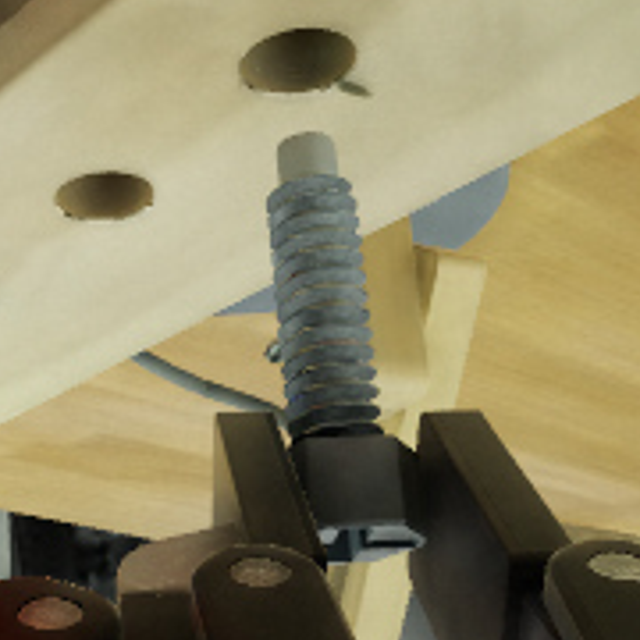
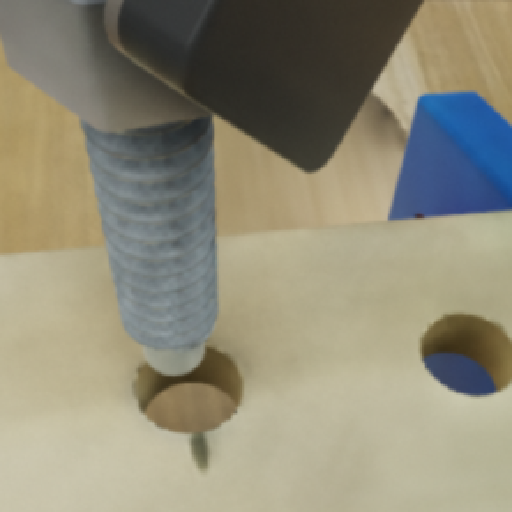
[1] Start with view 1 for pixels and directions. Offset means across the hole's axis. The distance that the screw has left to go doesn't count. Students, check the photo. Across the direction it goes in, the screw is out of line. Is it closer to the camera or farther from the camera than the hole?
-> Farther

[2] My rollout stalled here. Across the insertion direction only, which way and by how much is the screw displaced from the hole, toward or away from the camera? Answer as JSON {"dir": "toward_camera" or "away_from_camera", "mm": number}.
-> {"dir": "away_from_camera", "mm": 2.2}
